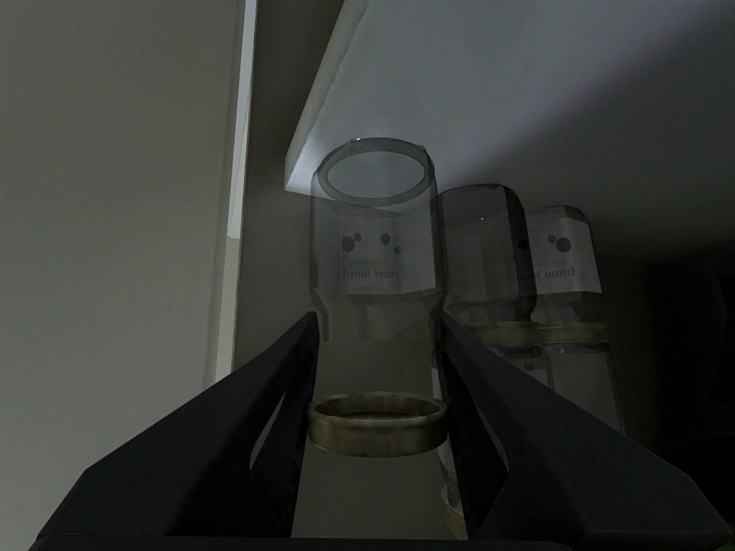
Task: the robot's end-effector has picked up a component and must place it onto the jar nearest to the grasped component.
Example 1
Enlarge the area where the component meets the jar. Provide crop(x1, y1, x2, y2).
crop(250, 280, 470, 500)
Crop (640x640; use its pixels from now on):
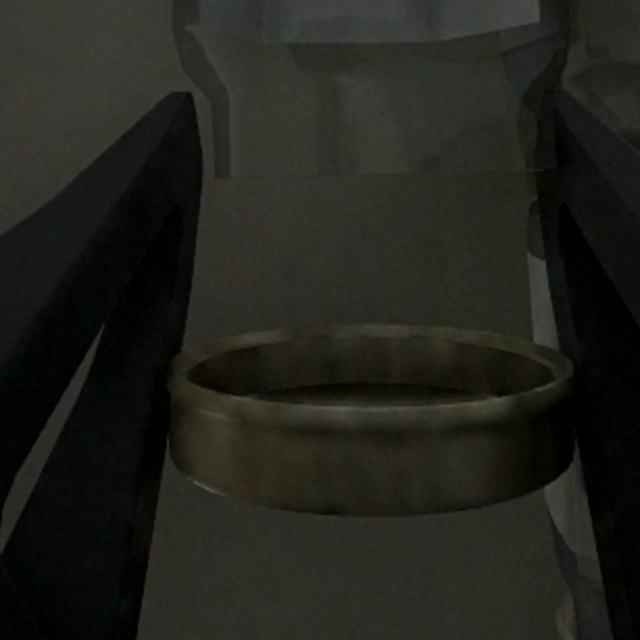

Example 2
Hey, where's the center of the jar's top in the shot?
(384,174)

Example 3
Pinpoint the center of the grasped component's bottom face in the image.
(369,356)

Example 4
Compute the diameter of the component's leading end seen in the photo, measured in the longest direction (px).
411

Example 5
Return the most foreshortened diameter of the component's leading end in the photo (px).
86

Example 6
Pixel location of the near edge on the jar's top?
(386,174)

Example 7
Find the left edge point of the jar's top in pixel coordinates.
(215,179)

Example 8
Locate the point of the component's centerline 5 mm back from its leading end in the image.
(370,401)

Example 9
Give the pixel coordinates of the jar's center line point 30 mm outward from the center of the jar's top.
(393,441)

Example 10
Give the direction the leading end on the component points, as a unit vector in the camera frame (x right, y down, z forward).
[0.00, -0.98, 0.21]

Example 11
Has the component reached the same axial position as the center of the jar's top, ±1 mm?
No

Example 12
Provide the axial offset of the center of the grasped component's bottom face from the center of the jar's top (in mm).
21.2

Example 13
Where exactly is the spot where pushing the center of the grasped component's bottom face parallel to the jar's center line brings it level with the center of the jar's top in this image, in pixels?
(364,175)

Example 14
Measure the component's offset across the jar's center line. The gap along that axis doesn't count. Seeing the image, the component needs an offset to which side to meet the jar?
The right

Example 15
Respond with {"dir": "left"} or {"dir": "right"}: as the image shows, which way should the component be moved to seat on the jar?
{"dir": "right"}

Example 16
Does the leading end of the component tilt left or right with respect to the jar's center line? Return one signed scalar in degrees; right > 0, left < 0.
1

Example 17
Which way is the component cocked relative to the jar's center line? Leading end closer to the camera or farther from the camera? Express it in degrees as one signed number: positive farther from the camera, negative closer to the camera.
0
